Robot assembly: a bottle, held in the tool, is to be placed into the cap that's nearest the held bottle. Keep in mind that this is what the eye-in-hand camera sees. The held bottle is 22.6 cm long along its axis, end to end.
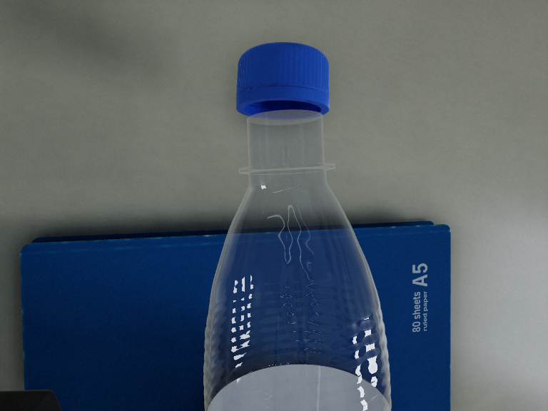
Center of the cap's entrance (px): (282, 110)
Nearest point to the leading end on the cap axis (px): (282, 119)
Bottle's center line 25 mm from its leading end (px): (288, 193)
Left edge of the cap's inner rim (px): (244, 109)
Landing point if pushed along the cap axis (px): (284, 108)
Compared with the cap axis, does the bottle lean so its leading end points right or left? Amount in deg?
4° left
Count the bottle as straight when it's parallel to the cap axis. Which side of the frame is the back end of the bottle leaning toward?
Right
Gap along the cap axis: 3 mm
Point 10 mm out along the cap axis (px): (282, 139)
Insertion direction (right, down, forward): [0.02, -1.00, -0.02]
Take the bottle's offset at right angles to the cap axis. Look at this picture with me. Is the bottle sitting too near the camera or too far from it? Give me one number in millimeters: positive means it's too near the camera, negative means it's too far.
+3 mm
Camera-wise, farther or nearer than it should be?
Nearer
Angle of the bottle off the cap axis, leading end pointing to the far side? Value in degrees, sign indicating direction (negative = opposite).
-1
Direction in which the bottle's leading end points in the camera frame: [-0.05, -1.00, -0.03]
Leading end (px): (284, 118)
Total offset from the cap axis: 3 mm
